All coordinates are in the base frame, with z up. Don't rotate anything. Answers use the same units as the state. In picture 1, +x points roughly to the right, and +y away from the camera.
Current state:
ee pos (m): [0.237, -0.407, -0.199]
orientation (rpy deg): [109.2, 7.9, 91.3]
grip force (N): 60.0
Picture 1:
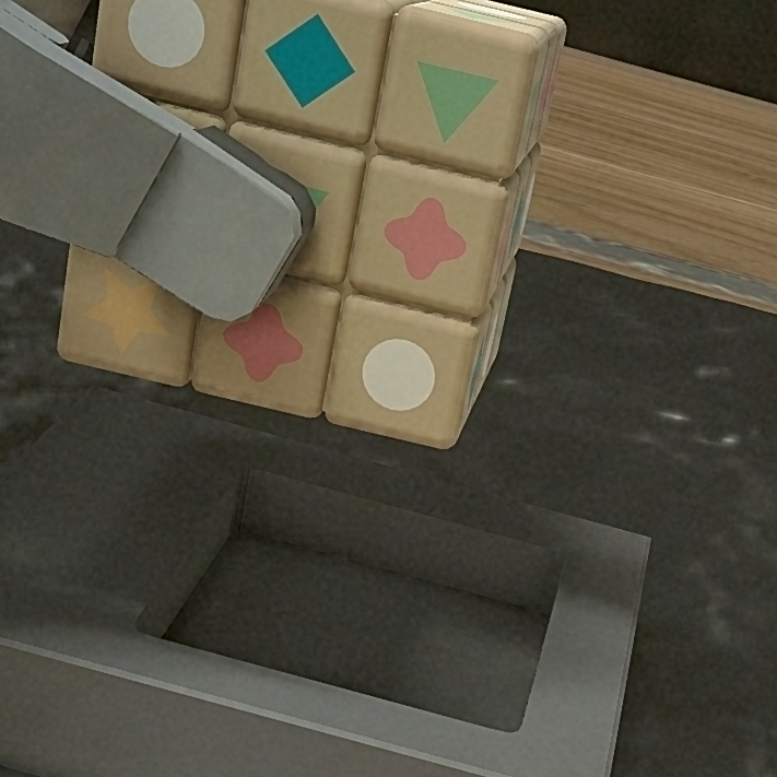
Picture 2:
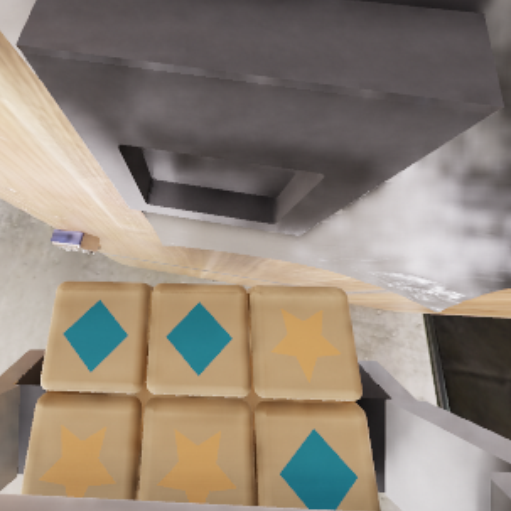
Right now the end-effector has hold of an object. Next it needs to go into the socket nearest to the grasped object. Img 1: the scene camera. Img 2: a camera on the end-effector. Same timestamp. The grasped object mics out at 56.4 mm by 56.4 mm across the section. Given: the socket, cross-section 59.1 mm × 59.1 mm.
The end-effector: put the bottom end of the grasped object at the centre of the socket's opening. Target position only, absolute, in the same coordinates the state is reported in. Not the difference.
[0.255, -0.407, -0.234]
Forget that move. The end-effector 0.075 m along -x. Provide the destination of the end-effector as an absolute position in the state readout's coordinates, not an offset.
[0.162, -0.407, -0.199]
